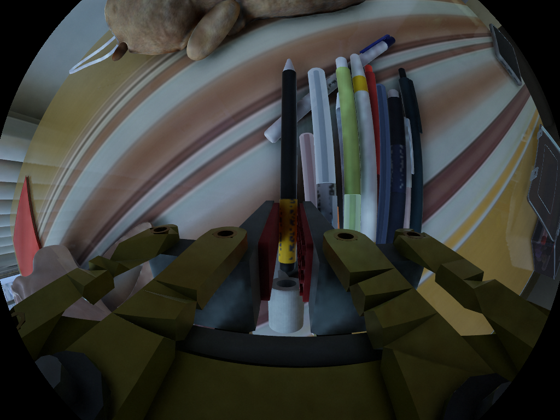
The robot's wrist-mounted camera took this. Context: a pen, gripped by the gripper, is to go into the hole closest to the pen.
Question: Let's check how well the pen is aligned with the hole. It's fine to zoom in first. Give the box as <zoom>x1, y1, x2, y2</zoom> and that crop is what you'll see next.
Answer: <zoom>220, 200, 330, 310</zoom>
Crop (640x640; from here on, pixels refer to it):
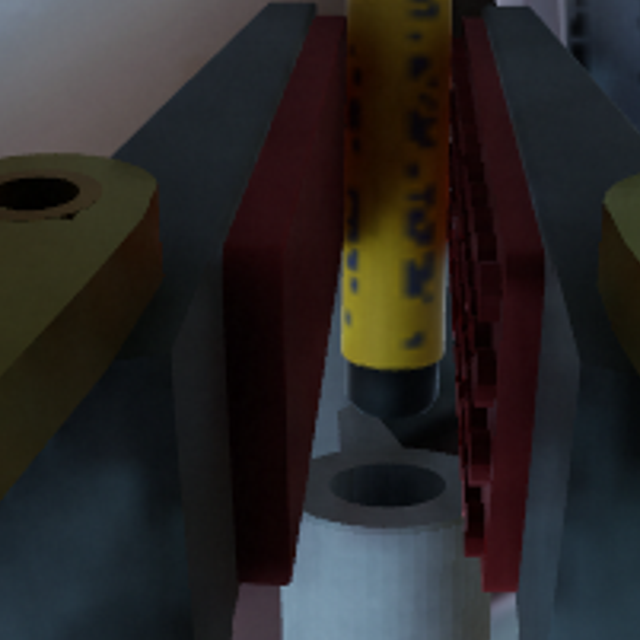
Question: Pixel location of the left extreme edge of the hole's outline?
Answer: (328, 484)
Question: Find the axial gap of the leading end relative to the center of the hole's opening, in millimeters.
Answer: 4.7 mm
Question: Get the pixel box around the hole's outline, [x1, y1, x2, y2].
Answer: [328, 463, 446, 507]
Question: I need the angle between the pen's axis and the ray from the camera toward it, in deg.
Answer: 71°
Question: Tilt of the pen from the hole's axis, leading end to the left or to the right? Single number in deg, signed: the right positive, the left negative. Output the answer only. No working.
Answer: -1
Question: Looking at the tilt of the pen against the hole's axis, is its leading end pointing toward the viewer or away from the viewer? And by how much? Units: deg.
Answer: away, 1°
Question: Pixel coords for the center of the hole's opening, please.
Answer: (387, 484)
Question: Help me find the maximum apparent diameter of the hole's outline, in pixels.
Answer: 118 px
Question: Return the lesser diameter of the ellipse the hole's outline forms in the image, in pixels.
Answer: 45 px
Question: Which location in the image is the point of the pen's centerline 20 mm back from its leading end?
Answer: (395, 208)
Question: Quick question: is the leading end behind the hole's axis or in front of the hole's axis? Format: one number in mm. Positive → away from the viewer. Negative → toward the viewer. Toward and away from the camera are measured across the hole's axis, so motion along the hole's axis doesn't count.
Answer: 8.9
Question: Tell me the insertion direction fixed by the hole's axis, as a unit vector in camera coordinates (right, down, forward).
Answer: [0.00, 1.00, 0.03]
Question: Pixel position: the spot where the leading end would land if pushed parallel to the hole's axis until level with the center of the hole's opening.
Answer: (391, 450)
